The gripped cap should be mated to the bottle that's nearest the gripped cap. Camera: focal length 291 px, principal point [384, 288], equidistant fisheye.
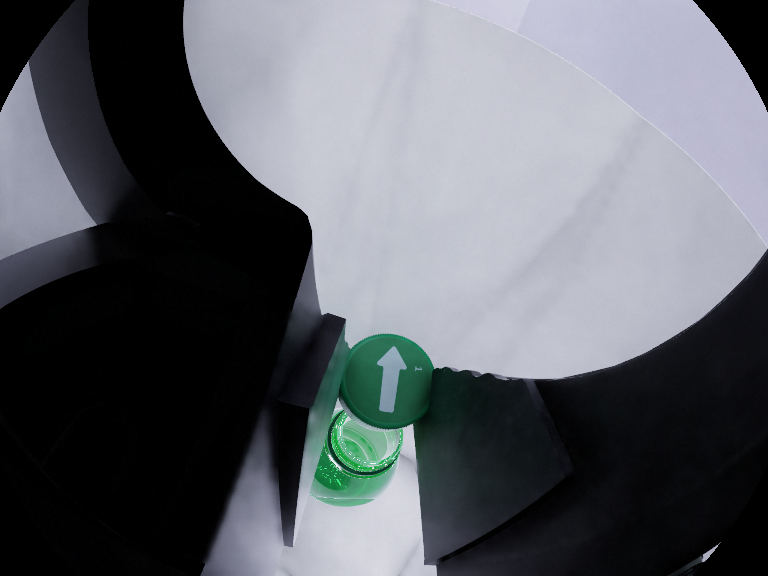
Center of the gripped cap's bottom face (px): [382, 386]
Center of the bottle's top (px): [371, 433]
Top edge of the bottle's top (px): [372, 402]
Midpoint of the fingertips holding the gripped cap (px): [390, 354]
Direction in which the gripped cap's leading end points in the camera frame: [-0.19, 0.49, 0.85]
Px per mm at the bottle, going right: 2.7
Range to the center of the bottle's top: 11.1 cm
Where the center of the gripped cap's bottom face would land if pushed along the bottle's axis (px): [370, 404]

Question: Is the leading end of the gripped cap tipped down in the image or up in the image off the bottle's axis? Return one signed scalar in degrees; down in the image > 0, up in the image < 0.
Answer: -11.8

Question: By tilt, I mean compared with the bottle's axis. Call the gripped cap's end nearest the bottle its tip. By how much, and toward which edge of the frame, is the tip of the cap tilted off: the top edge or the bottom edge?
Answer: 11.8° toward the top edge

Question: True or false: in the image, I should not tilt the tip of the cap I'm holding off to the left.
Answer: False

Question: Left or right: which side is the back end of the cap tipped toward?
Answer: Left

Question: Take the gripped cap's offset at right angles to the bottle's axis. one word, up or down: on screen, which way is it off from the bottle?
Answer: up
